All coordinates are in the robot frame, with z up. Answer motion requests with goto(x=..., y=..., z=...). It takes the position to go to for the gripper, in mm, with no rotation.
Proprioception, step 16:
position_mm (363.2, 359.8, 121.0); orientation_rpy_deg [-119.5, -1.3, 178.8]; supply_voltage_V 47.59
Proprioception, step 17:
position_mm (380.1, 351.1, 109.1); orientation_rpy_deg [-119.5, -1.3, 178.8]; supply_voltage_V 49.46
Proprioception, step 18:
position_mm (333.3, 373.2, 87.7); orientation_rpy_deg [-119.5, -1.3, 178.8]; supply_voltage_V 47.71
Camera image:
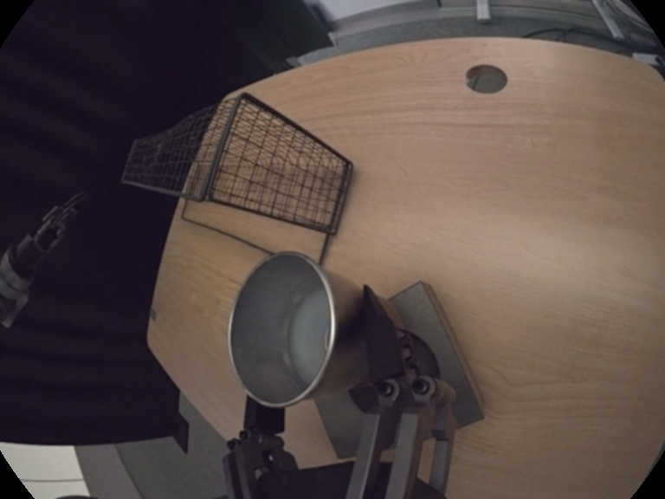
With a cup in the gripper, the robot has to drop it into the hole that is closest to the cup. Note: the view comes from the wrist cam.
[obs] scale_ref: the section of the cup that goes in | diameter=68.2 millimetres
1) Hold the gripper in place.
goto(x=333.3, y=373.2, z=87.7)
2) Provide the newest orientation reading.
[-119.5, -1.3, 178.8]
